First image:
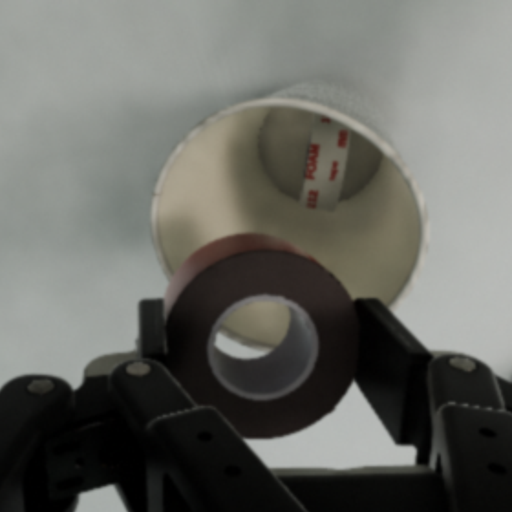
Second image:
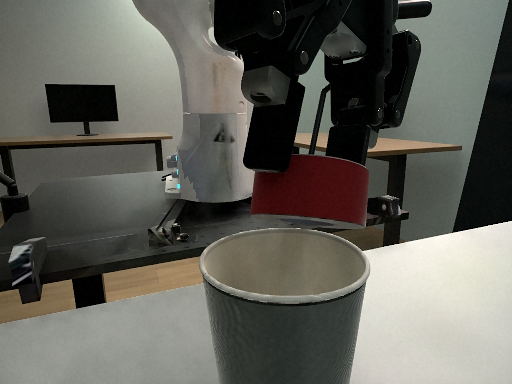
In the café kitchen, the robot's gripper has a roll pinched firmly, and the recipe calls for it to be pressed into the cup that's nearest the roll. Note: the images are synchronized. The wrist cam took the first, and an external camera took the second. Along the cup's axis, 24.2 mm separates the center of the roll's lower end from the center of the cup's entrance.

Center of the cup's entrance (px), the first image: x=279, y=234
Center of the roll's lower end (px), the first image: x=248, y=319
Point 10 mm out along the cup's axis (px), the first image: x=274, y=246
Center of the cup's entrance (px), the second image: x=283, y=256
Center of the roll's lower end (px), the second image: x=306, y=222
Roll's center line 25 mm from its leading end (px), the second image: x=311, y=169
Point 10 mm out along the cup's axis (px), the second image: x=283, y=238
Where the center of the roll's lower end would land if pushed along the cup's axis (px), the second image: x=305, y=270
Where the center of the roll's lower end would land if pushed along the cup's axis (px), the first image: x=262, y=285
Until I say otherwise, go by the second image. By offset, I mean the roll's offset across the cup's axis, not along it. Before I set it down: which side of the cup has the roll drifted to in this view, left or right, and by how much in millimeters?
Right, 11.3 millimeters
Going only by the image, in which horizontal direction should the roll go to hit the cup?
Leftward
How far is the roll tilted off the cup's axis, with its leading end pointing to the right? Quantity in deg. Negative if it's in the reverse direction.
-5
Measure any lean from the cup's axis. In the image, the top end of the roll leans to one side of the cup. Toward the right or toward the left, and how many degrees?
Toward the right, 5°
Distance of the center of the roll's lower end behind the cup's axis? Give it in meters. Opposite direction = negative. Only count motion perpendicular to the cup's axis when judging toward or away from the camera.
-0.0157
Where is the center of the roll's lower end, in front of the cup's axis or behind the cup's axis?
In front
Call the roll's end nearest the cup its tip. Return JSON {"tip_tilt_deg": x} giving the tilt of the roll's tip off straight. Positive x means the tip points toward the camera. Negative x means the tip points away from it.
{"tip_tilt_deg": 23}
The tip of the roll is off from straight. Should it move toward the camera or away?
away
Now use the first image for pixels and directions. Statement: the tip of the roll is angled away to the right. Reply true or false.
false
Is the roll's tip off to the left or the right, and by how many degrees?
The left, 15°
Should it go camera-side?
Yes.
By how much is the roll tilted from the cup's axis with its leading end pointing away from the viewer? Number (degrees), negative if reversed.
17
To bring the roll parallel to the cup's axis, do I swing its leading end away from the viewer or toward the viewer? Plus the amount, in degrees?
Toward, 17°
